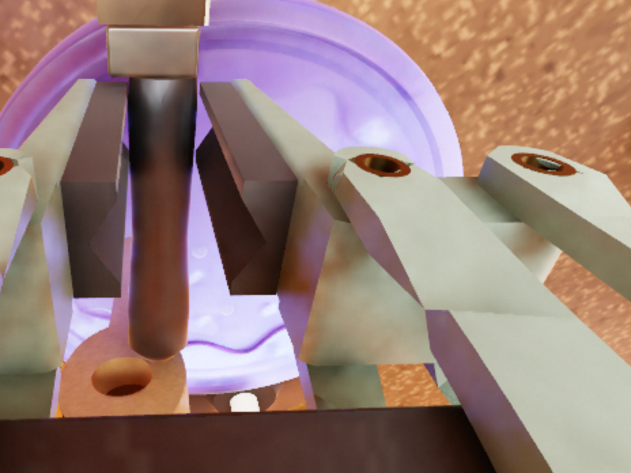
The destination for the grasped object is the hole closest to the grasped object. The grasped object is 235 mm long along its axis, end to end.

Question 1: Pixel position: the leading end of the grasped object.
(157, 354)
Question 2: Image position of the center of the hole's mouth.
(122, 376)
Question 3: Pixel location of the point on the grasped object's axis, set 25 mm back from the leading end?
(158, 298)
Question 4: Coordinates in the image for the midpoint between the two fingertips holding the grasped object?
(163, 125)
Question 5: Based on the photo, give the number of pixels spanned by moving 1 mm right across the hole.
3.1
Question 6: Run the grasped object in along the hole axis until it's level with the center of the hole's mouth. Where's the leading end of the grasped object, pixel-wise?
(158, 359)
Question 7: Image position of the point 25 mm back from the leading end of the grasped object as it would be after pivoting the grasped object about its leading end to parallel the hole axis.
(150, 302)
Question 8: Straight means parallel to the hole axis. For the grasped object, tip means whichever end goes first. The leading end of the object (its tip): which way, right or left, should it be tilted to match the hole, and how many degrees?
Right, 6°
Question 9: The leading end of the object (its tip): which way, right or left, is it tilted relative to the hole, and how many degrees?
Left, 6°
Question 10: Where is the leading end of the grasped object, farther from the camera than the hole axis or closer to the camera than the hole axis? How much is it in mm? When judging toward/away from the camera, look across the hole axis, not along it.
2.8 mm farther
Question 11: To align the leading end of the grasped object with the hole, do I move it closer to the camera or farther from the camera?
Closer
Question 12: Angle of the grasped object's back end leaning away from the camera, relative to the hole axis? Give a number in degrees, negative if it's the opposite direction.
+2
